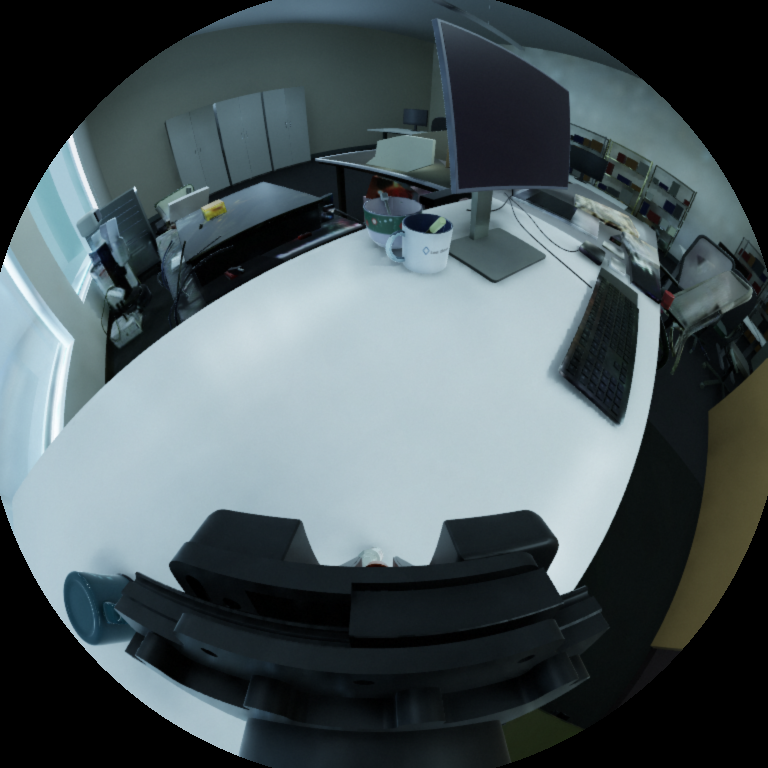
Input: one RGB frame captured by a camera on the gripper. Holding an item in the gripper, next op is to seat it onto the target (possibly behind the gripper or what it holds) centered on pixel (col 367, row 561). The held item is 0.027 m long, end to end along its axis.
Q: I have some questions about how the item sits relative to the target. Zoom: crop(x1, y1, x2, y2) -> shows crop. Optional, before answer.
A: crop(320, 520, 420, 620)
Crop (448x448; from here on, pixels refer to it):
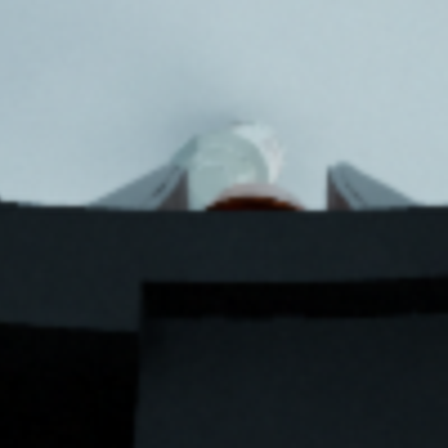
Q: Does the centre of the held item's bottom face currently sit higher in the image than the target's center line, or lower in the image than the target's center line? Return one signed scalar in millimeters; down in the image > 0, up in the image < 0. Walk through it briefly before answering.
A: Leading end at [257, 232], target at [211, 185]
Gap along the axis ≈ 29.2 mm
Pushed straight on, it lands at [260, 214]
Its miss has a component of 28.0 px down in the image
Scale that way ≈ 6.08 px/mm
Offset = 28.0 / 6.08 = 4.6 mm
Answer: 4.6
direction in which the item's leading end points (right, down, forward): [0.04, 0.43, 0.90]
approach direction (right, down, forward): [-0.01, 0.55, 0.84]
